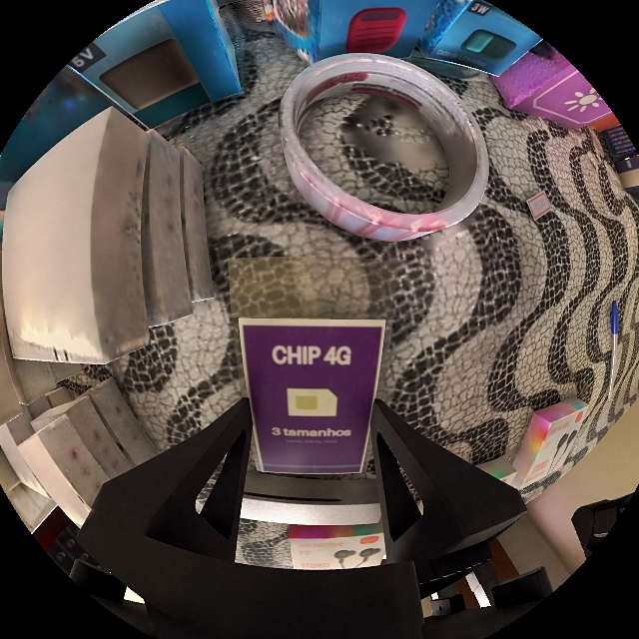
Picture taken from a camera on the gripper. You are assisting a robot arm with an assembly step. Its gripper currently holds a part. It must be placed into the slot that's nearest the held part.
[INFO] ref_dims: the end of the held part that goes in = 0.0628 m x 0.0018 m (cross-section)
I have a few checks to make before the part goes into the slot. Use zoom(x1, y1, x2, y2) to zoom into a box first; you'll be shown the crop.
zoom(100, 250, 470, 620)
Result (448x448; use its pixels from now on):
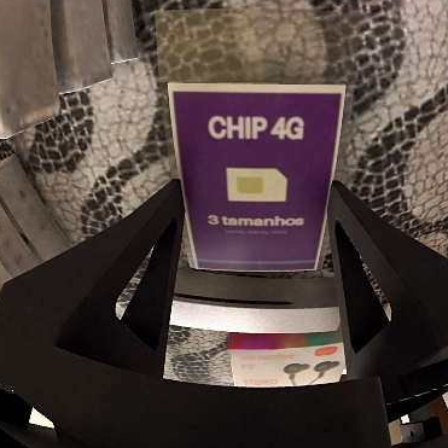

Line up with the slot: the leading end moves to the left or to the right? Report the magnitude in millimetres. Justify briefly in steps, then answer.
Leading end at [255, 270], slot at [230, 301]
Gap along the axis ≈ 21.5 mm
Pushed straight in, it lands at [253, 297]
Its miss has a component of 23.1 px to the right
Scale that way ≈ 1.99 px/mm
Offset = 23.1 / 1.99 = 11.6 mm
So: Left, 11.6 mm

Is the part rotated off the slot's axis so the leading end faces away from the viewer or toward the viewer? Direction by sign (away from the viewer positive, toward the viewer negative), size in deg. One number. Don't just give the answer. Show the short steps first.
If it were straight, the part would be seen about 45° from end-on
It's seen about 37° from end-on
Its rear end leans 45 - 37 = 8° toward the viewer, so its leading end points away from the viewer
So: 8

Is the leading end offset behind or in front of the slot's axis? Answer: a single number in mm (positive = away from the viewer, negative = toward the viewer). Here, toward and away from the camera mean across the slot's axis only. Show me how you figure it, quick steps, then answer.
Leading end at [255, 270], slot at [230, 301]
Gap along the axis ≈ 21.5 mm
Pushed straight in, it lands at [253, 297]
Its miss has a component of 4.9 px away from the viewer
Scale that way ≈ 1.42 px/mm
Offset = 4.9 / 1.42 = 3.5 mm
So: 3.5

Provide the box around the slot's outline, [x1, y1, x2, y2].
[167, 293, 293, 305]

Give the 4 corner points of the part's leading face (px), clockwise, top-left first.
[193, 265], [318, 266], [318, 269], [193, 268]

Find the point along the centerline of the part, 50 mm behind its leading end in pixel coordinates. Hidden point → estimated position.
[255, 190]

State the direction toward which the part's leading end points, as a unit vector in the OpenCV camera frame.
[-0.02, 0.95, 0.31]
